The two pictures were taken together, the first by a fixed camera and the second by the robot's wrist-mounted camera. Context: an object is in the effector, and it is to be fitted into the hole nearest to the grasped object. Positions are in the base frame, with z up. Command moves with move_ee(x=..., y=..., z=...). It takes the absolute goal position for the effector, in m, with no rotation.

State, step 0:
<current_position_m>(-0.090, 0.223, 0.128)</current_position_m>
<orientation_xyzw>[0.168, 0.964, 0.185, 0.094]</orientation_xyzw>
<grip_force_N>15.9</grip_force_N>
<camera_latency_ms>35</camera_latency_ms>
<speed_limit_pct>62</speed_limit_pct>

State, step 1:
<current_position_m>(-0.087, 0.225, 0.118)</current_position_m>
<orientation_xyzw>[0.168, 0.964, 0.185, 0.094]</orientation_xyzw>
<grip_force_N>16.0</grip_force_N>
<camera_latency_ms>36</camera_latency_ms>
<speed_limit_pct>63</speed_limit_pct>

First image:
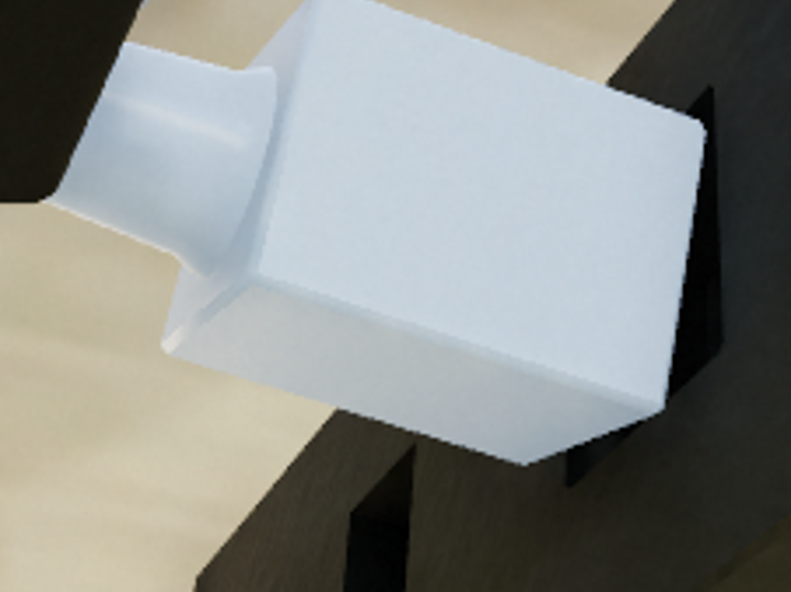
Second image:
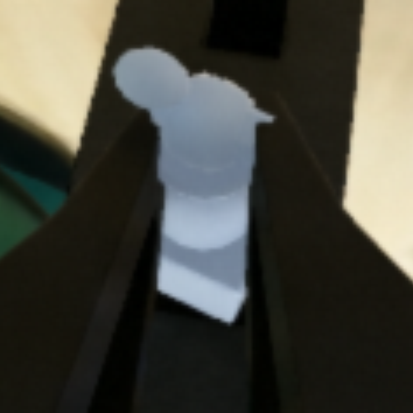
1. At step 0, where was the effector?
(-0.090, 0.223, 0.128)

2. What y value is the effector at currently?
0.225

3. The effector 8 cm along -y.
move_ee(x=-0.087, y=0.145, z=0.118)
